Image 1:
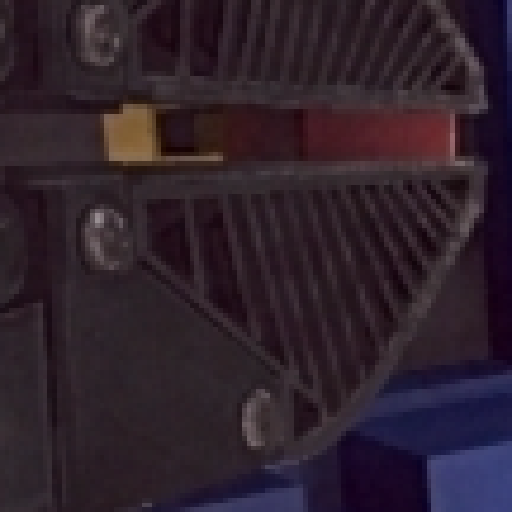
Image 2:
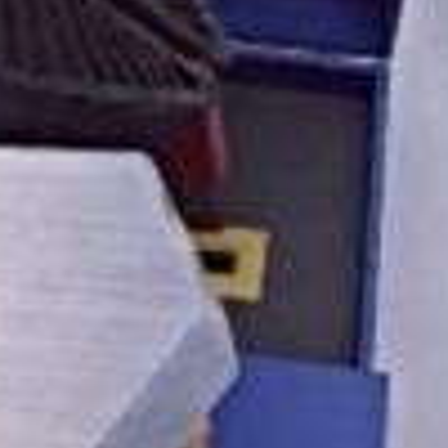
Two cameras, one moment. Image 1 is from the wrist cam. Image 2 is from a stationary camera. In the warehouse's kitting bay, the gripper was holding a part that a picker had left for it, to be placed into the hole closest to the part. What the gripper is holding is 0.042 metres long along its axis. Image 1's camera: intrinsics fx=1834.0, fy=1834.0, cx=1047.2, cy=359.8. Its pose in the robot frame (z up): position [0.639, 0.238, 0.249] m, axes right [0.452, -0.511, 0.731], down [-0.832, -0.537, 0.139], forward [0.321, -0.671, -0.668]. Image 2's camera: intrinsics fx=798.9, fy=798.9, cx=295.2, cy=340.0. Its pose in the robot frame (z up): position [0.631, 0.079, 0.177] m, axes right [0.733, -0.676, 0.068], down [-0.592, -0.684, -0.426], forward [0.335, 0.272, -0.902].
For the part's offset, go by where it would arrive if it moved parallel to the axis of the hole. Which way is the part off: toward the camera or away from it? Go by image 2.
Away from the camera, 0.9 mm.

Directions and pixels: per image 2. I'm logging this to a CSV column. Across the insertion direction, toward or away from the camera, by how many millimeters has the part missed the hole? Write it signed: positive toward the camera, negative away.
-0.9

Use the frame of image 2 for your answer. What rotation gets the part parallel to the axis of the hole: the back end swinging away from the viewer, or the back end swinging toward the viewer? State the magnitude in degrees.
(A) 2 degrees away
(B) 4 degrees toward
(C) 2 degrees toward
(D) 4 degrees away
B

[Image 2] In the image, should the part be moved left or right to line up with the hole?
Right

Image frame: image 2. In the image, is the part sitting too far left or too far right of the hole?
Left

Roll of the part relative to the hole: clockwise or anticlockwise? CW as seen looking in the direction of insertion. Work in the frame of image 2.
clockwise
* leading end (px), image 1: (246, 133)
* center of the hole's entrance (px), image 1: (216, 131)
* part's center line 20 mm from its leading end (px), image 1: (305, 135)
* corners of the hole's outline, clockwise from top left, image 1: (151, 103), (272, 96), (277, 158), (158, 167)
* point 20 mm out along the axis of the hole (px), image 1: (290, 141)
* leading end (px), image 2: (197, 224)
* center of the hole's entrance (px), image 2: (206, 258)
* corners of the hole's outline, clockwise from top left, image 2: (176, 240), (240, 247), (236, 276), (171, 269)
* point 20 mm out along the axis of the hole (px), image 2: (203, 207)
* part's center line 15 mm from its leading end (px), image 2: (186, 177)
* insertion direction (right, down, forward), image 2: [-0.07, 0.43, 0.90]
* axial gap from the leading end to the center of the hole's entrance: 12.4 mm
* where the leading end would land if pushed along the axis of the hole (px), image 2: (199, 255)
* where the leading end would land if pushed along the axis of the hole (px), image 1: (202, 127)
